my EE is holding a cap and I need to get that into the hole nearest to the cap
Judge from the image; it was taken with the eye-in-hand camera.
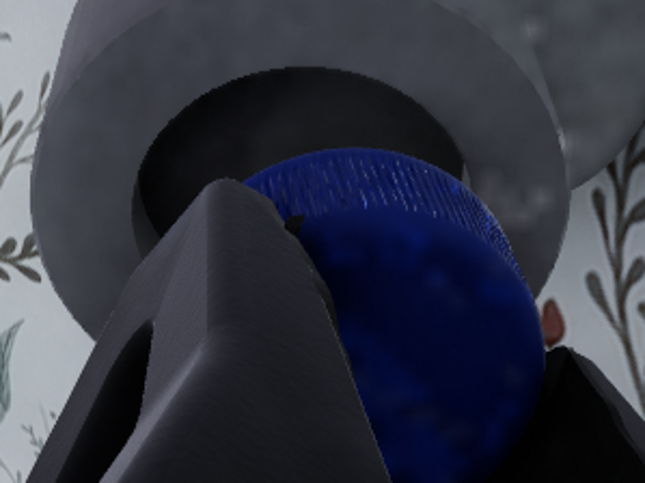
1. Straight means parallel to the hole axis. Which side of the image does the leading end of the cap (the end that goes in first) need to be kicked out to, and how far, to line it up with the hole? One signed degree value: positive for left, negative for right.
-6°
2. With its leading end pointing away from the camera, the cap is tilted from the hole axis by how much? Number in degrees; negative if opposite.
8
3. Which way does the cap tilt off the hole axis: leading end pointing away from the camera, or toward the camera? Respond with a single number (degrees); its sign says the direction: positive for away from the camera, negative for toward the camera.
8
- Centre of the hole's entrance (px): (303, 217)
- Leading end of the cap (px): (343, 309)
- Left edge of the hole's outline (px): (132, 228)
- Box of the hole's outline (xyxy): [132, 67, 472, 350]
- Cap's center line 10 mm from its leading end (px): (361, 370)
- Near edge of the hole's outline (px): (293, 67)
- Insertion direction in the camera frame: [-0.06, -0.53, 0.85]
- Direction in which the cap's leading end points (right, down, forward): [-0.15, -0.40, 0.90]
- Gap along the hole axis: 14.8 mm
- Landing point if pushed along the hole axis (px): (336, 214)
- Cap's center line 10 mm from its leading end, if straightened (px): (349, 385)
